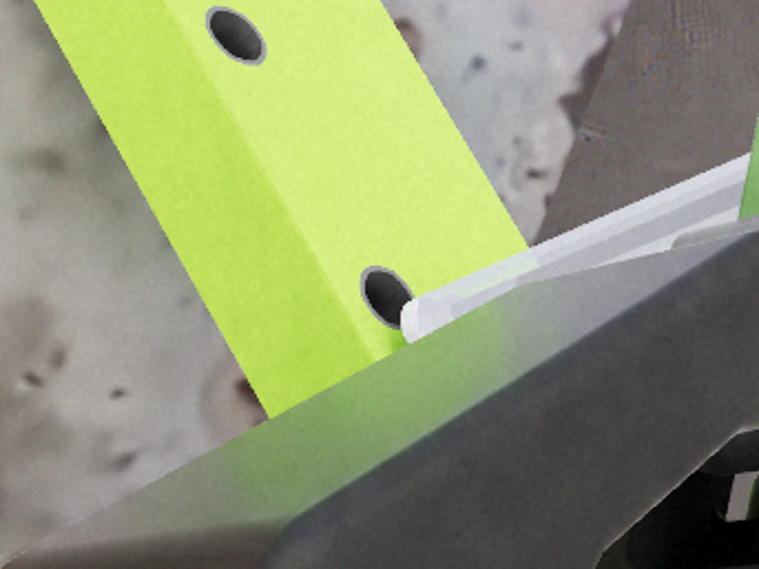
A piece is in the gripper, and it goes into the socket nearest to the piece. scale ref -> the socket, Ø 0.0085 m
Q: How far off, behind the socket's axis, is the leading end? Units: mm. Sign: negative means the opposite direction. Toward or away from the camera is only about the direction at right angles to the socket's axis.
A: -3.7

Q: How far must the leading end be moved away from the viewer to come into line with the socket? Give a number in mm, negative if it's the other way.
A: 3.7

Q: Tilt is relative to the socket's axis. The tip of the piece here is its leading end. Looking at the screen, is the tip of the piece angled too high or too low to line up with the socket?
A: Too high

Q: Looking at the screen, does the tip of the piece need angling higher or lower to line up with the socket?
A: Lower

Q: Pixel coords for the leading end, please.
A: [417, 329]

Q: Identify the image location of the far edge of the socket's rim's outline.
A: [405, 286]

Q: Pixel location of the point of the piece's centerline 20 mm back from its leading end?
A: [535, 279]

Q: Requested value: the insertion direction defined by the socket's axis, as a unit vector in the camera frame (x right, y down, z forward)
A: [-0.74, 0.53, 0.41]

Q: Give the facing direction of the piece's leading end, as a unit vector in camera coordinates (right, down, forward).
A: [-0.84, 0.36, 0.42]

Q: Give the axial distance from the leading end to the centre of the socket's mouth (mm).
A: 3.2 mm

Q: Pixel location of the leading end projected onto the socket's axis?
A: [404, 285]

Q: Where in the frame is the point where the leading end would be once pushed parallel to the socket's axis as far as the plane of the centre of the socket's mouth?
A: [401, 341]

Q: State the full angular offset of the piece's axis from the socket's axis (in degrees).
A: 11°
